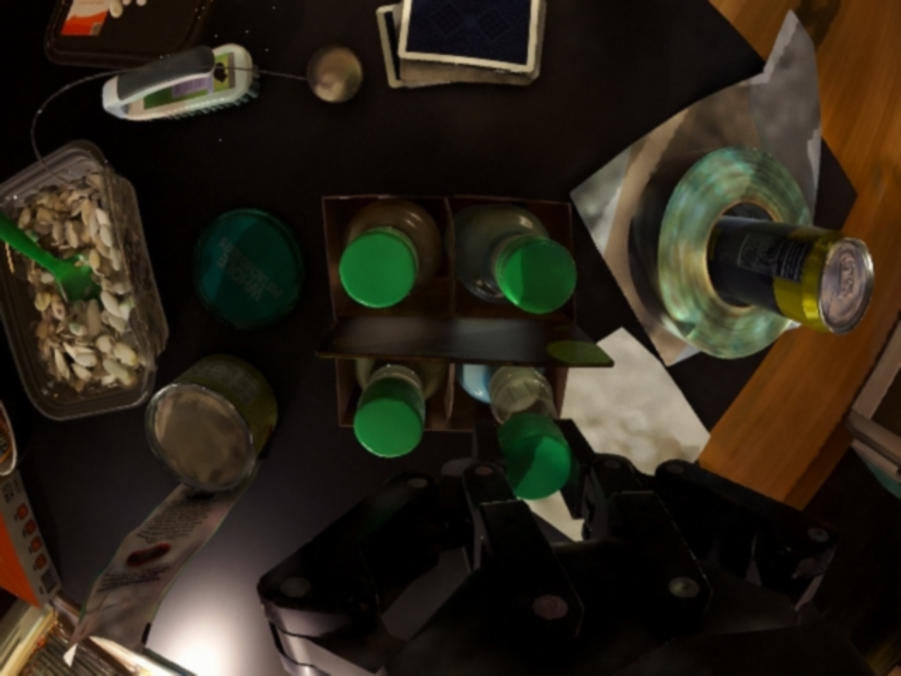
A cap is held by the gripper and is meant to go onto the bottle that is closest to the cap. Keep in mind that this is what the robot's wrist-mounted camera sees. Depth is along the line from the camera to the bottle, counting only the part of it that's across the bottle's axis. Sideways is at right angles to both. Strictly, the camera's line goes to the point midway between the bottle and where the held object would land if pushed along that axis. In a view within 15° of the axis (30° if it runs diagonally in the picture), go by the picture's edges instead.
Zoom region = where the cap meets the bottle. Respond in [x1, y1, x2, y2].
[440, 320, 590, 470]
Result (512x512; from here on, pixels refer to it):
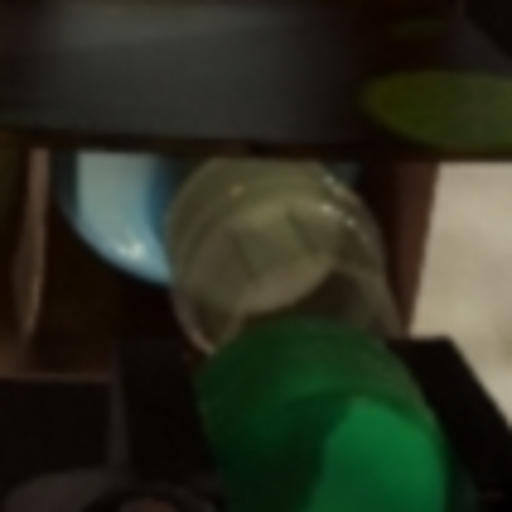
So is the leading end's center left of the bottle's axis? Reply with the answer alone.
Yes
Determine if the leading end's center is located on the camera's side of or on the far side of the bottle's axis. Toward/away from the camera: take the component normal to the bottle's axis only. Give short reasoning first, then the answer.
Leading end at (295, 425), bottle at (312, 339)
Gap along the axis ≈ 8.7 mm
Pushed straight on, it lands at (278, 386)
Its miss has a component of 27.7 px away from the camera
Scale that way ≈ 7.79 px/mm
Offset = 27.7 / 7.79 = 3.6 mm
Answer: Far side
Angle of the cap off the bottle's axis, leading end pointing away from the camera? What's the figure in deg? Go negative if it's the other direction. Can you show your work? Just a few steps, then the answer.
If it were straight, the cap would be seen about 33° from end-on
It's seen about 28° from end-on
Its tail end leans 33 - 28 = 5° towards the camera, so its leading end points away from the camera
Answer: 5
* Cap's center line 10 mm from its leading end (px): (313, 468)
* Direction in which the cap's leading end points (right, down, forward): [-0.02, -0.21, 0.98]
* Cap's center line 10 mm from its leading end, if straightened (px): (316, 474)
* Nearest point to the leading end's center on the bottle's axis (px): (331, 376)
